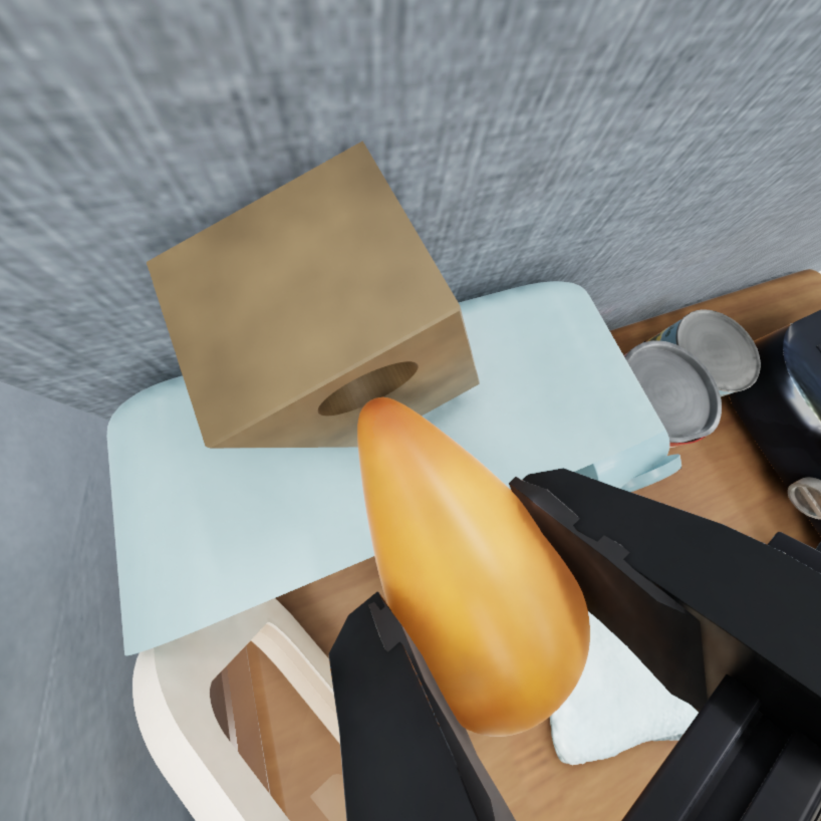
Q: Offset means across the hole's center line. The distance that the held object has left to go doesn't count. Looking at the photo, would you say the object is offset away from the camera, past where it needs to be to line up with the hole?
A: Yes
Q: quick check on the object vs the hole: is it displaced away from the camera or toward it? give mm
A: away from the camera, 4 mm
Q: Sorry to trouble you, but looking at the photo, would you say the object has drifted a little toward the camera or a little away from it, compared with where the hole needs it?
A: away
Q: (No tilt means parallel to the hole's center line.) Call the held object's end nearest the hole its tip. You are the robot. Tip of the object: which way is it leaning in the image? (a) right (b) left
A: b
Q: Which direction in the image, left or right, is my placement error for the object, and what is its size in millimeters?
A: Left, 1 mm
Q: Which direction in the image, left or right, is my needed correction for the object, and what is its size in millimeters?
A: Right, 1 mm
